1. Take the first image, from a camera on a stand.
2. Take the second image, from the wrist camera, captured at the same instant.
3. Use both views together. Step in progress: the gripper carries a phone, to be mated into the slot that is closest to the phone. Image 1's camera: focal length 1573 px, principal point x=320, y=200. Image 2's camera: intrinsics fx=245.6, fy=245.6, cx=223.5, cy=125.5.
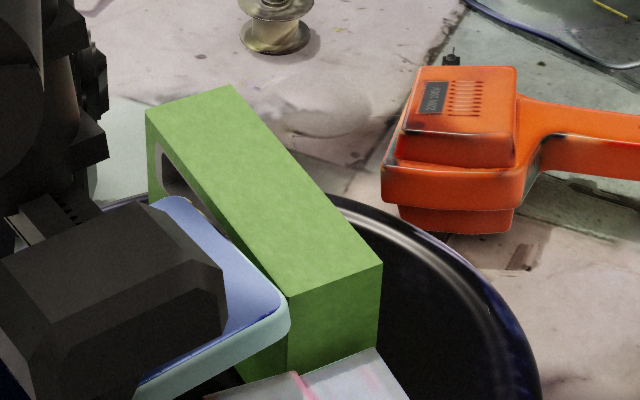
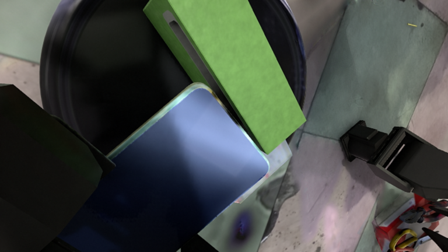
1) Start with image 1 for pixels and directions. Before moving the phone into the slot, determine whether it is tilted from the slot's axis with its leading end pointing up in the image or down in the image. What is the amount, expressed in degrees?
8° up
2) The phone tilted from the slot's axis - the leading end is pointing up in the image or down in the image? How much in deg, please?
8° up
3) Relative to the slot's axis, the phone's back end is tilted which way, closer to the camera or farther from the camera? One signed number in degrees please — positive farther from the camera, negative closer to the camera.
2
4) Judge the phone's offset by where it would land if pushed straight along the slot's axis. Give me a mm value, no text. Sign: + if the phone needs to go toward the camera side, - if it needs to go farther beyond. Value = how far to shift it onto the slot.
-31.6
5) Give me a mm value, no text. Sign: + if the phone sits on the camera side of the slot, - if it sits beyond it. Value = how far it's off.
31.6
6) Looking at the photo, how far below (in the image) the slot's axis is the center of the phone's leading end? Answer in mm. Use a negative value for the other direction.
12.2
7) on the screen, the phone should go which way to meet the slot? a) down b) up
b
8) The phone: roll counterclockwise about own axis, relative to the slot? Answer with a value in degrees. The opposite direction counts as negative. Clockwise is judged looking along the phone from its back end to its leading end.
4
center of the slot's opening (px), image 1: x=210, y=231
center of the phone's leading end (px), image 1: x=238, y=256
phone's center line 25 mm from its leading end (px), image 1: x=179, y=286
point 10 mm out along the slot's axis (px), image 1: x=186, y=239
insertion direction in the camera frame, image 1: [0.87, -0.30, 0.39]
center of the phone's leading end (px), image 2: x=239, y=125
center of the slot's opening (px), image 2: x=211, y=82
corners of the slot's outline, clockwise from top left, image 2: x=168, y=23, x=175, y=19, x=249, y=133, x=237, y=126
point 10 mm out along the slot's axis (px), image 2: x=200, y=91
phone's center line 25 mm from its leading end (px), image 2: x=211, y=149
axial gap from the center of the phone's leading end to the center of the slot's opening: 3.7 mm
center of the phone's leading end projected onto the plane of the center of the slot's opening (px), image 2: x=243, y=121
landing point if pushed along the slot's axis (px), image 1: x=247, y=253
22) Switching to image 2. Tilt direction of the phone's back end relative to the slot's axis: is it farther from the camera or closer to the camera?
farther
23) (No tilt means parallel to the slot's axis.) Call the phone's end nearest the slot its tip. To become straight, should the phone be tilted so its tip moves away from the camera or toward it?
It should be tilted so its tip moves away from the camera.
